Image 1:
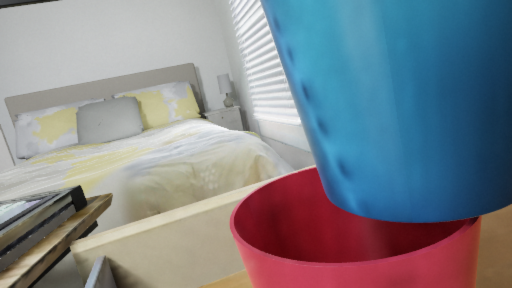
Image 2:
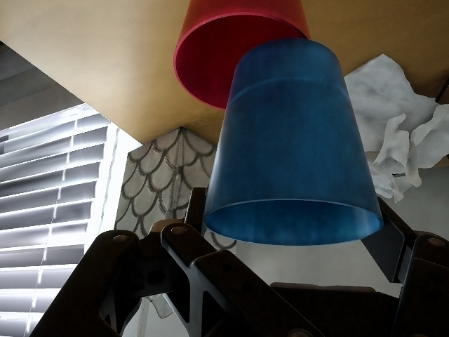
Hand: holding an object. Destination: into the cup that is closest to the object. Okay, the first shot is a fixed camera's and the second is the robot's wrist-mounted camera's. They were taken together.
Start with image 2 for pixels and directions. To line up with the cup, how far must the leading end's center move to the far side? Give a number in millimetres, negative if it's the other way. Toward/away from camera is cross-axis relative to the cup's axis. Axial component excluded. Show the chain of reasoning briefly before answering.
Image 2: leading end at (285, 76), cup at (243, 71)
Image 1: leading end at (414, 179), cup at (341, 196)
Let g be the gap along the axis, d the offset away from image 2's camera, and s the offset to the right in image 2
s ≈ 22.9 mm
In image 2 it looks 2.6 mm out along the axis: 0.75 g + 0.66 d - 0.05 s = 2.6
In image 1 it looks 2.6 mm out along the axis: 0.92 g - 0.38 d + 0.08 s = 2.6
Solving: g = 2.2 mm, d = 3.2 mm
Answer: -3.2
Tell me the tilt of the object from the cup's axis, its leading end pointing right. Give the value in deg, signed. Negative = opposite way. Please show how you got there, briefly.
Leading end at (285, 76)
50 mm back along its center line: (287, 159)
If it were straight, that would be at (289, 159)
The difference has a component of 2.2 px left
At about 2.11 px/mm, that's 2.2 / 2.11 = 1.0 mm
Its tail end leans asin(1.0 / 50) = 1° that way, so its leading end points right
Answer: 1
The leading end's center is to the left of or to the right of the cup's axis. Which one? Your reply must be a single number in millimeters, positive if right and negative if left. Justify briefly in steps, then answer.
Leading end at (285, 76), cup at (243, 71)
Gap along the axis ≈ 2.2 mm
Pushed straight in, it lands at (285, 73)
Its miss has a component of 42.3 px right
Scale that way ≈ 1.84 px/mm
Offset = 42.3 / 1.84 = 23.0 mm
Answer: 23.0
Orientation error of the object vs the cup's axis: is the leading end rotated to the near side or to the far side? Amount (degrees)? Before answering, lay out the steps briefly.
If it were straight, the object would be seen about 50° from end-on
It's seen about 50° from end-on
Its tail end leans 50 - 50 = 0°
Answer: 0°
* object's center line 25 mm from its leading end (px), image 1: (403, 103)
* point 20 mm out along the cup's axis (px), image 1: (332, 139)
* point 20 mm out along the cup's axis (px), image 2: (242, 101)
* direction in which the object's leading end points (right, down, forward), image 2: [0.06, -0.91, 0.41]
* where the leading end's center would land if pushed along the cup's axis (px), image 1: (414, 186)
